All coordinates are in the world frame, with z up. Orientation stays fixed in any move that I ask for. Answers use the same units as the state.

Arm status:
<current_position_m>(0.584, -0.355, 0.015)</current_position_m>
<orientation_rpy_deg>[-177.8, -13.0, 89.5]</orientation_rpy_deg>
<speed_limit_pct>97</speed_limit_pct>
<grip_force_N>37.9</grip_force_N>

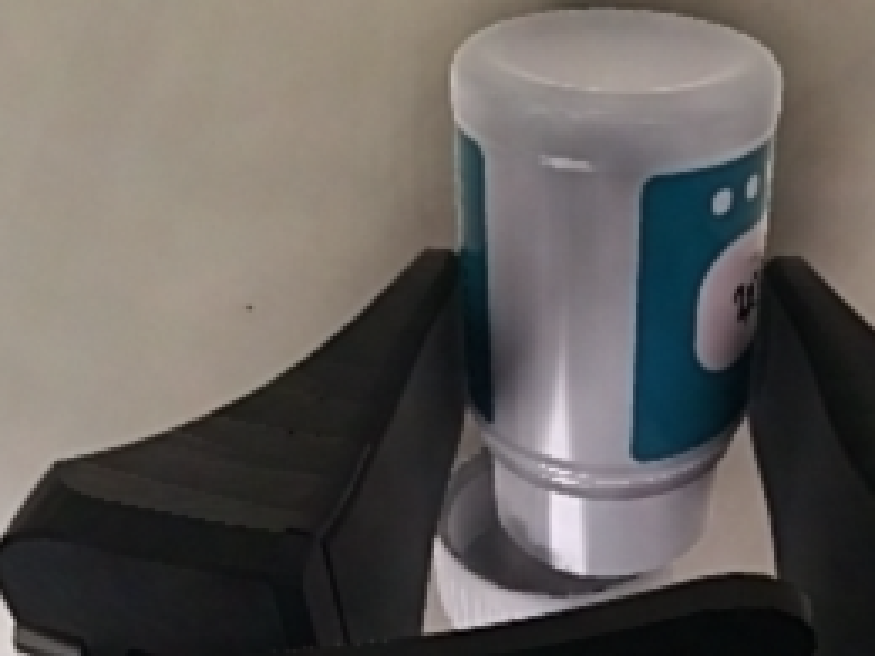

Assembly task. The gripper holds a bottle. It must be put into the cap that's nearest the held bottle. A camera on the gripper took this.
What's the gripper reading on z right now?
0.015
